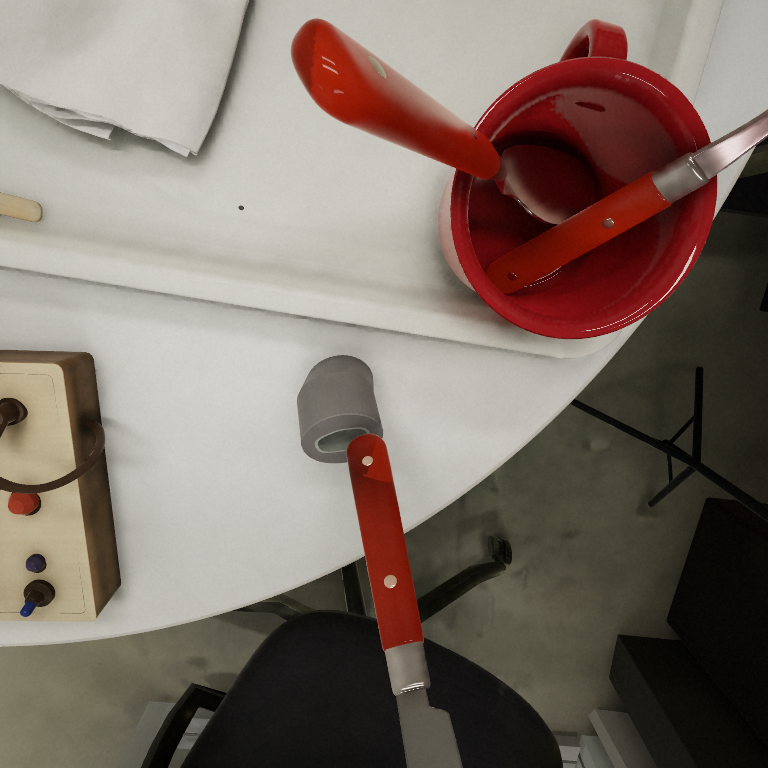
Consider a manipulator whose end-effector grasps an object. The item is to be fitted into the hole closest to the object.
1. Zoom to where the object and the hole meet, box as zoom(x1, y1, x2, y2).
zoom(240, 380, 480, 620)
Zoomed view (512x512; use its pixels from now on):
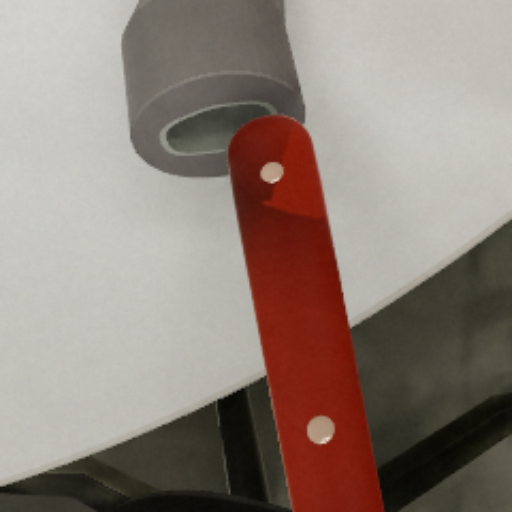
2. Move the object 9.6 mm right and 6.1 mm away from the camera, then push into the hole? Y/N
No. That move goes the wrong way. Move the object 9.6 mm left and 6.1 mm away from the camera. Then push it straight in.
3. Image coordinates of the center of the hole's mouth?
[219, 129]
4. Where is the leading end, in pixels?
[264, 119]
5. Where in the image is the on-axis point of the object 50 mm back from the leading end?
[307, 345]
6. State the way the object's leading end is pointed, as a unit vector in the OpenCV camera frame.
[-0.18, -0.73, 0.65]
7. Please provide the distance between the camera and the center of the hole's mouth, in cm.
22.9 cm
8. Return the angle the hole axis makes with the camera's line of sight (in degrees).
55 degrees
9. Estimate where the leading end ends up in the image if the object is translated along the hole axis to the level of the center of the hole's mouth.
[260, 103]
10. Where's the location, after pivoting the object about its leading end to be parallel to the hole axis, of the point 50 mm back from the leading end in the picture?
[310, 344]
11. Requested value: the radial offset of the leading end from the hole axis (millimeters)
11.4 mm
